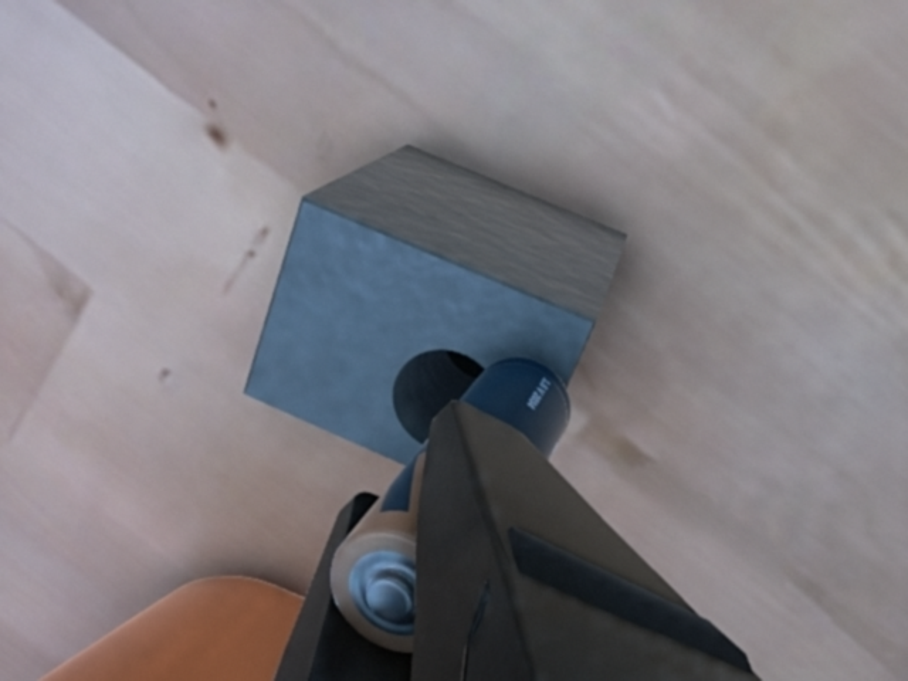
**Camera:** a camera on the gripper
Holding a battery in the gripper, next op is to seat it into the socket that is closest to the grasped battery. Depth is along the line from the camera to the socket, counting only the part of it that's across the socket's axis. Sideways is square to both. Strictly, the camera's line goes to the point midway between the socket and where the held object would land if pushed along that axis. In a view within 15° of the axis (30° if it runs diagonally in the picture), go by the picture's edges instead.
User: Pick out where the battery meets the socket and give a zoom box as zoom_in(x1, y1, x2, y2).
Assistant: zoom_in(300, 150, 750, 600)
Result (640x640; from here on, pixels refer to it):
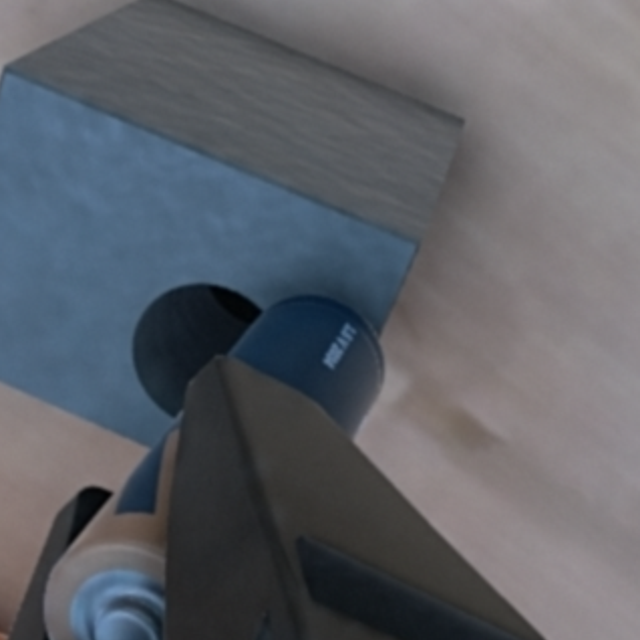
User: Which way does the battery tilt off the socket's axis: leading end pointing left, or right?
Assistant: right
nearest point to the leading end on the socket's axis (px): [204, 362]
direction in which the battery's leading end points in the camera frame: [0.32, -0.33, 0.89]
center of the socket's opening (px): [207, 357]
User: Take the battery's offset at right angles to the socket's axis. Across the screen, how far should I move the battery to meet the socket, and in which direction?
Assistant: 9.7 mm to the left
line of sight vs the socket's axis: 26°
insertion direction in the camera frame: [0.23, -0.31, 0.92]
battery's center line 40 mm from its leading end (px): [178, 565]
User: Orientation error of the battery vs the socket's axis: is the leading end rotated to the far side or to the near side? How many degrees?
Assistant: near side, 4°
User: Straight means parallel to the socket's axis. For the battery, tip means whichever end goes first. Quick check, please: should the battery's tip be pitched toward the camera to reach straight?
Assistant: No
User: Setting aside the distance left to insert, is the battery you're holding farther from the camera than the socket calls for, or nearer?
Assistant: Nearer
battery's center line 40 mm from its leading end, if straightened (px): [223, 558]
